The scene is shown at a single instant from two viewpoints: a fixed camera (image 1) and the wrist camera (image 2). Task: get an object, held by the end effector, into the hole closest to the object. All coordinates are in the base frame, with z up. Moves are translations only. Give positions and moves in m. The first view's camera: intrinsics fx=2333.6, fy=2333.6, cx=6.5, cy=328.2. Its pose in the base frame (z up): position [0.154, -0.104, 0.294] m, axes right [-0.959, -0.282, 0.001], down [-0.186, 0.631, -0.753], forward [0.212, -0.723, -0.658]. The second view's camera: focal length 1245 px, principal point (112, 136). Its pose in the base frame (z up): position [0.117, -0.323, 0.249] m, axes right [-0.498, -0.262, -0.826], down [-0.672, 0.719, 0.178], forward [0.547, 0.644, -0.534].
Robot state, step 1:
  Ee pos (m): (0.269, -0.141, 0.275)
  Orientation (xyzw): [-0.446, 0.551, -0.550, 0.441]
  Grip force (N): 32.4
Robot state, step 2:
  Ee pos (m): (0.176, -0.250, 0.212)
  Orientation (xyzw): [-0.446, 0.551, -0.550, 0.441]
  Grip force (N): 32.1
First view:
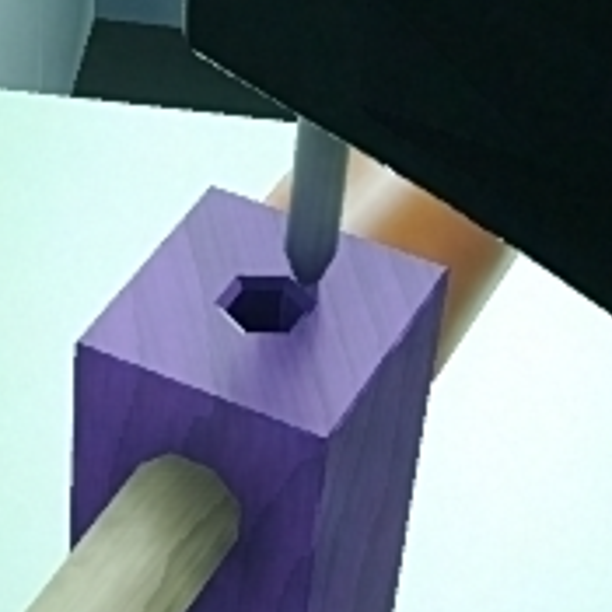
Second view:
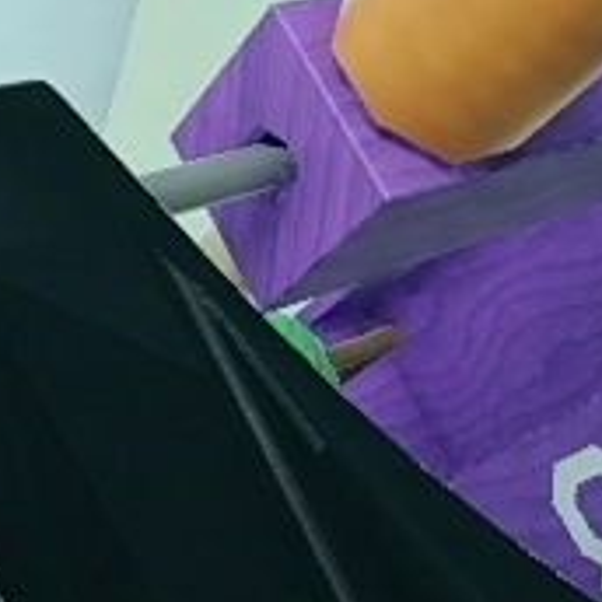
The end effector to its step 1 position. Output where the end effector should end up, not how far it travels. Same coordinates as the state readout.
(0.269, -0.141, 0.275)
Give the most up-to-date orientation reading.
[-0.446, 0.551, -0.550, 0.441]
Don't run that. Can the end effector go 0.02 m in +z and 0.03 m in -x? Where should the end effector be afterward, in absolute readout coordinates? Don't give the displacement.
(0.146, -0.250, 0.232)
